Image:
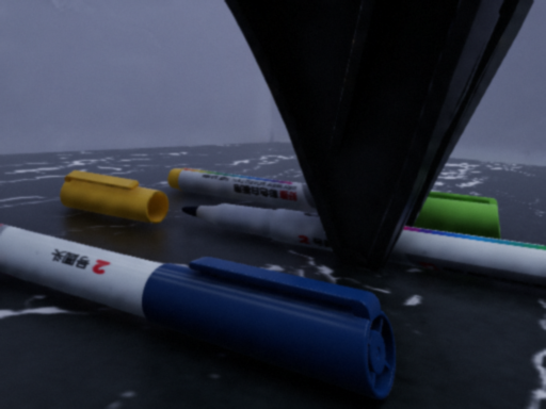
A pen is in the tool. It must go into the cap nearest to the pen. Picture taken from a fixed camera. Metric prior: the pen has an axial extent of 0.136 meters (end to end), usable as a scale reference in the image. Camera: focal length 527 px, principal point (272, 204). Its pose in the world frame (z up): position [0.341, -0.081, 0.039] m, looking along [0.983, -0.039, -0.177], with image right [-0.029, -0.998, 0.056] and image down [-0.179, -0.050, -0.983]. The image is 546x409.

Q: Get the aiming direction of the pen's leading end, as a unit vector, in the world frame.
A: [0.52, 0.85, -0.01]
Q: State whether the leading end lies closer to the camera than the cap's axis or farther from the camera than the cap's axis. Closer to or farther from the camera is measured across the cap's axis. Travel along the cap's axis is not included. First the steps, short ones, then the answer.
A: Leading end at (182, 209), cap at (157, 207)
Gap along the axis ≈ 1.9 mm
Pushed straight in, it lands at (177, 208)
Its miss has a component of 19.7 px farther from the camera
Scale that way ≈ 1.97 px/mm
Offset = 19.7 / 1.97 = 10.0 mm
=> farther
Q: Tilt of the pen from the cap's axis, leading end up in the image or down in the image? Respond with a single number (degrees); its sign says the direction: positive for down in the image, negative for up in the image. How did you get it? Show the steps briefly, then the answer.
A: Leading end at (182, 209)
50 mm back along its center line: (316, 230)
If it were straight, that would be at (315, 234)
The difference has a component of 3.4 px up in the image
At about 3.42 px/mm, that's 3.4 / 3.42 = 1.0 mm
Its rear end leans asin(1.0 / 50) = 1° that way, so its leading end points down in the image
=> 1
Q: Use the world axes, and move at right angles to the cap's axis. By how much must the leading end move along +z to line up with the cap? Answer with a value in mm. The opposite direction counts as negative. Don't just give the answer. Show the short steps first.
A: Move down in the image ≈ 0.9 mm, along [-0.21, 0.14, -0.97]
Move farther from the camera ≈ -10.0 mm, along [0.82, -0.51, -0.25]
z: 0.9 × -0.97 + -10.0 × -0.25 = 1.6 mm
=> 1.6
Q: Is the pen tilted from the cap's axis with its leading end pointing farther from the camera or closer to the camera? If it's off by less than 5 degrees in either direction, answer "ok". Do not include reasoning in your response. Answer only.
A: ok
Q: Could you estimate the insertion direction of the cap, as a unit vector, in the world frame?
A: [0.52, 0.85, 0.01]
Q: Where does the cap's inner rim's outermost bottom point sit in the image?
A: (155, 221)
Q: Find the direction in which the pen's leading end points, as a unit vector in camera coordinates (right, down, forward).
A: [-0.87, -0.12, 0.48]
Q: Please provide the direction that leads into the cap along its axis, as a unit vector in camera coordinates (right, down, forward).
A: [-0.86, -0.14, 0.48]
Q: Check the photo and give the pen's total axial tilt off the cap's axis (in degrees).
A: 1 degree
